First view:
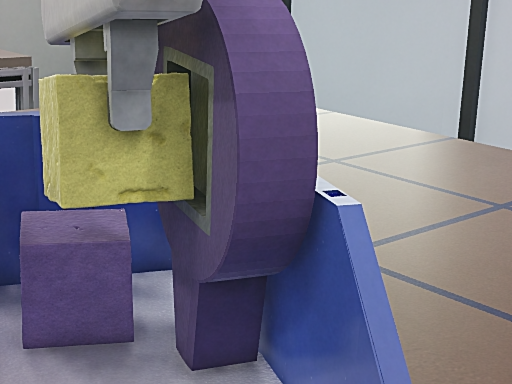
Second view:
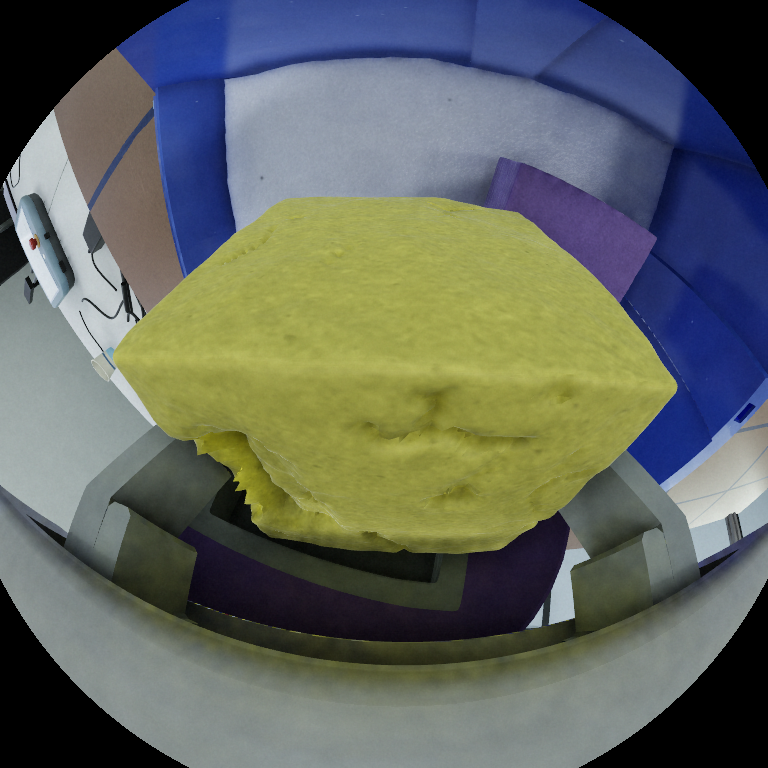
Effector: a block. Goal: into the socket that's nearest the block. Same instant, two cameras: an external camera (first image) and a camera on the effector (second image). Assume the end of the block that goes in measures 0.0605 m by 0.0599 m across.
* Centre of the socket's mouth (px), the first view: (185, 135)
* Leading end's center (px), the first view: (175, 134)
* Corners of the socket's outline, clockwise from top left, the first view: (167, 59), (208, 78), (206, 220), (166, 183)
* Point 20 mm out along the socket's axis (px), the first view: (145, 138)
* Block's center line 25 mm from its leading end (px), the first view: (126, 136)
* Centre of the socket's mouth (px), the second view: (345, 450)
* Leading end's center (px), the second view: (389, 452)
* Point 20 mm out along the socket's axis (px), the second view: (339, 408)
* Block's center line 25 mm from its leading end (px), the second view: (394, 395)
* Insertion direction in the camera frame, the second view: [-0.02, 0.69, 0.72]
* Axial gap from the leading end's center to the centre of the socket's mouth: 1.4 mm
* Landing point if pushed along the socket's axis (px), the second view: (389, 454)
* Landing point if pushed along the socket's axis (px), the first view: (177, 134)

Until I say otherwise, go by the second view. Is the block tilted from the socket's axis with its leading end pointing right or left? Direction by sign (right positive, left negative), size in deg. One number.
-0.3

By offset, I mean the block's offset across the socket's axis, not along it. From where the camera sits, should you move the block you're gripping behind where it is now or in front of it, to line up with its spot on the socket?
Behind

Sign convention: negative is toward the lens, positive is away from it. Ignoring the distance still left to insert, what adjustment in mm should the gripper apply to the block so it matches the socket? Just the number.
2.1

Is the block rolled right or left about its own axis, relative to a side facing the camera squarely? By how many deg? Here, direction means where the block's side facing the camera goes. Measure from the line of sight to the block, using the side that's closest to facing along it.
1.4° right

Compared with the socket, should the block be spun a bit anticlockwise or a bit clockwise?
clockwise

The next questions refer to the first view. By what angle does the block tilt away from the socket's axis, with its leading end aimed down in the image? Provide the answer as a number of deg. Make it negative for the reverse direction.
0.2
